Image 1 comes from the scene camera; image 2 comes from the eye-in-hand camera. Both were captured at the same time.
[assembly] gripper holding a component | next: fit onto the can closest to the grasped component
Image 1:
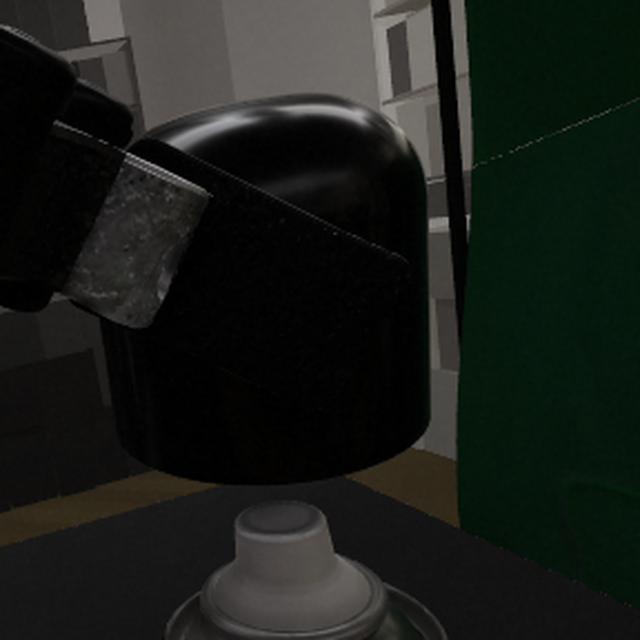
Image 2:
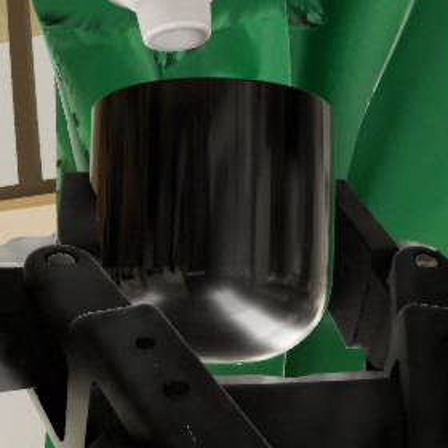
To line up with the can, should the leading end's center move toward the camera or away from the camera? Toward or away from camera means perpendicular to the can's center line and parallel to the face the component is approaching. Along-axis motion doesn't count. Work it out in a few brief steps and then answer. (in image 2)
Image 2: leading end at [213, 115], can at [177, 39]
Image 1: leading end at [261, 411], can at [278, 516]
Let g be the gap along the axis, d the offset away from image 2's camera, and s the offset to the right in image 2
s ≈ 5.5 mm
In image 2 it looks 17.5 mm out along the axis: 0.93 g + 0.38 d - 0.01 s = 17.5
In image 1 it looks -0.3 mm across the axis (right is positive): 0.94 d - 0.34 s = -0.3
Solving: g = 18.2 mm, d = 1.7 mm
Answer: toward
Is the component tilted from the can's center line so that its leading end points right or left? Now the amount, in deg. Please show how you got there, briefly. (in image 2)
Leading end at [213, 115]
50 mm back along its center line: [205, 347]
If it were straight, that would be at [240, 346]
The difference has a component of 35.0 px left
At about 4.77 px/mm, that's 35.0 / 4.77 = 7.3 mm
Its back end leans asin(7.3 / 50) = 8° that way, so its leading end points right
Answer: right, 8°
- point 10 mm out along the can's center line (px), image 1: [270, 464]
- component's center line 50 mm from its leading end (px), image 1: [236, 123]
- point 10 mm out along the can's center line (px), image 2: [183, 81]
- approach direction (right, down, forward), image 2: [-0.08, -0.97, 0.24]
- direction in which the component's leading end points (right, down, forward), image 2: [0.07, -0.98, 0.20]
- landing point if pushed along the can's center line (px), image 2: [202, 39]
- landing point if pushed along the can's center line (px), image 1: [275, 503]
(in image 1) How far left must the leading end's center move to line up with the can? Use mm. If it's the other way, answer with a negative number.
-0.3
